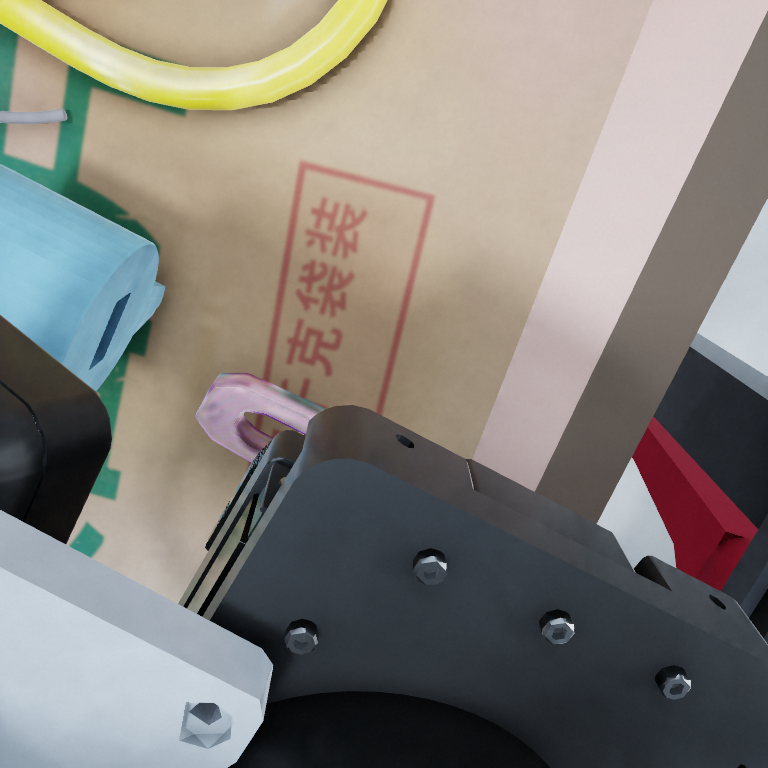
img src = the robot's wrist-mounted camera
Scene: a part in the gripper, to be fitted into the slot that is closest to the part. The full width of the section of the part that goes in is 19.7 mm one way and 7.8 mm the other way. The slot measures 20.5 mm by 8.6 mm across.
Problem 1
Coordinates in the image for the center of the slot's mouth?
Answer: [109, 331]
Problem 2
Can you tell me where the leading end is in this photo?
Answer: [207, 394]
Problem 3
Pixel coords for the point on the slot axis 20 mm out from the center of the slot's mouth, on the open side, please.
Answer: [184, 368]
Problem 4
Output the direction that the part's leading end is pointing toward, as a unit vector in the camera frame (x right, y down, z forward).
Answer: [-0.87, -0.47, -0.15]
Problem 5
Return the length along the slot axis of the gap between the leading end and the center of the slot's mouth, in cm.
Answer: 2.80
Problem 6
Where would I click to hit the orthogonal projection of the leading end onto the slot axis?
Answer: [213, 382]
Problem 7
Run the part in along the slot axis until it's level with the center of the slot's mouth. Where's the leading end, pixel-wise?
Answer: [102, 342]
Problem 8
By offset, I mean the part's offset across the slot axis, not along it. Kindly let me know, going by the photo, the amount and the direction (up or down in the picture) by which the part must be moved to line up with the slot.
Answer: Up, 3.3 mm
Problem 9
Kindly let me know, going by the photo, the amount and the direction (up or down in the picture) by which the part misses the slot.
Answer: Down, 3.3 mm
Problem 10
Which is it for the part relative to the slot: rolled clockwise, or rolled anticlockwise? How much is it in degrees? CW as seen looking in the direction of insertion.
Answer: 1° anticlockwise
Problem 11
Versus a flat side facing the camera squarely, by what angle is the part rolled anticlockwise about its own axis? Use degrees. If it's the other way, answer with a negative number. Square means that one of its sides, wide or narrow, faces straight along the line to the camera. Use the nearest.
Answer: +26
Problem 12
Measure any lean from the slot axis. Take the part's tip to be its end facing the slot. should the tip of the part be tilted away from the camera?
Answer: yes
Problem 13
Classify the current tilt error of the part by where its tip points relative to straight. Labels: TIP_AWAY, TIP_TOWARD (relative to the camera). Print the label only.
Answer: TIP_TOWARD
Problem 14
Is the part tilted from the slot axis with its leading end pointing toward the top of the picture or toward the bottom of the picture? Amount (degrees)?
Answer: 1° up
